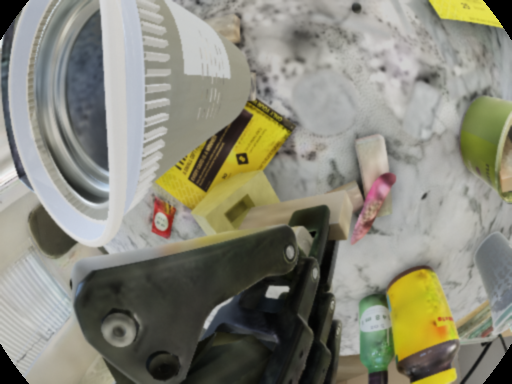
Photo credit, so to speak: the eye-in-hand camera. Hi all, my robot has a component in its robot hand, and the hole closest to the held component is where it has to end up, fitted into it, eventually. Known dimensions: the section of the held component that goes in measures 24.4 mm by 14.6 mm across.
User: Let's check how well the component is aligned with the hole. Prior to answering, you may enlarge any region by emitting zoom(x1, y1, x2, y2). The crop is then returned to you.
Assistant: zoom(160, 170, 360, 370)
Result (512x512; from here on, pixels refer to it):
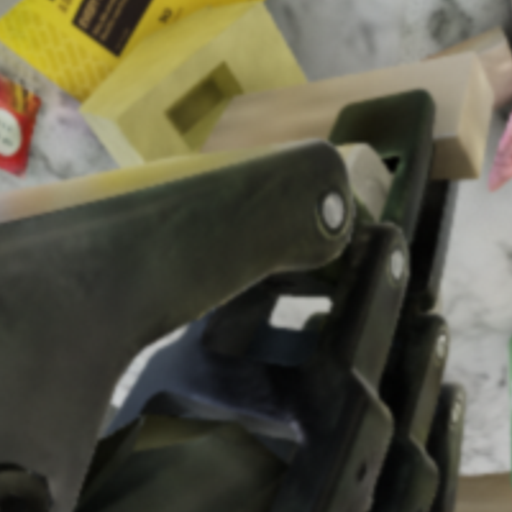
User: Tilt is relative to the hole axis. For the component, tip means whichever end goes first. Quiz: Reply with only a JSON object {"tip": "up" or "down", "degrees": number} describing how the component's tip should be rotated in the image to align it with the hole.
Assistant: {"tip": "up", "degrees": 11.9}
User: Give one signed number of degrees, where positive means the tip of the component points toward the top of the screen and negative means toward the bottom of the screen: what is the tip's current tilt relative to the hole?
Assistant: -11.9
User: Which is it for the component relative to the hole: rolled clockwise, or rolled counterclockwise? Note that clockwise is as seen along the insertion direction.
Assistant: Counterclockwise
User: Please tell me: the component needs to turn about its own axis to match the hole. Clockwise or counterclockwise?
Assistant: Clockwise
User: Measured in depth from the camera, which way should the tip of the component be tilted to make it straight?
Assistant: Away from the camera
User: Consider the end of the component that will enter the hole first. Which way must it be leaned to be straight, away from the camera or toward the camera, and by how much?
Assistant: Away from the camera, 10.2°
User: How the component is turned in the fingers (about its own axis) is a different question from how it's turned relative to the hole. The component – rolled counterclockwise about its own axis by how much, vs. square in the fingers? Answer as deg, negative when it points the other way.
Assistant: 7.2
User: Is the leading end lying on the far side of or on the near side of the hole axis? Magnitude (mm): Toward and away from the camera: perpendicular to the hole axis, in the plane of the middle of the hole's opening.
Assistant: Far side, 6.2 mm
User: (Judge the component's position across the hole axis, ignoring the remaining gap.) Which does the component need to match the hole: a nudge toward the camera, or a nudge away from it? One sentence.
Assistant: It needs a nudge toward the camera.
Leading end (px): (228, 141)
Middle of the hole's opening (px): (208, 105)
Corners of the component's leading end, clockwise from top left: (232, 95), (259, 127), (224, 189), (194, 157)
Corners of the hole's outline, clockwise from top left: (163, 111), (224, 60), (249, 100), (191, 152)
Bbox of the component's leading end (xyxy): [194, 95, 259, 189]
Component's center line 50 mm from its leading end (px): (376, 126)
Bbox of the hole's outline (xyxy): [163, 60, 249, 152]
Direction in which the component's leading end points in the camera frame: [-0.71, 0.18, 0.68]
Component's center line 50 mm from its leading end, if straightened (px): (349, 167)
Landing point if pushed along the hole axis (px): (219, 139)
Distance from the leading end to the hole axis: 11.2 mm
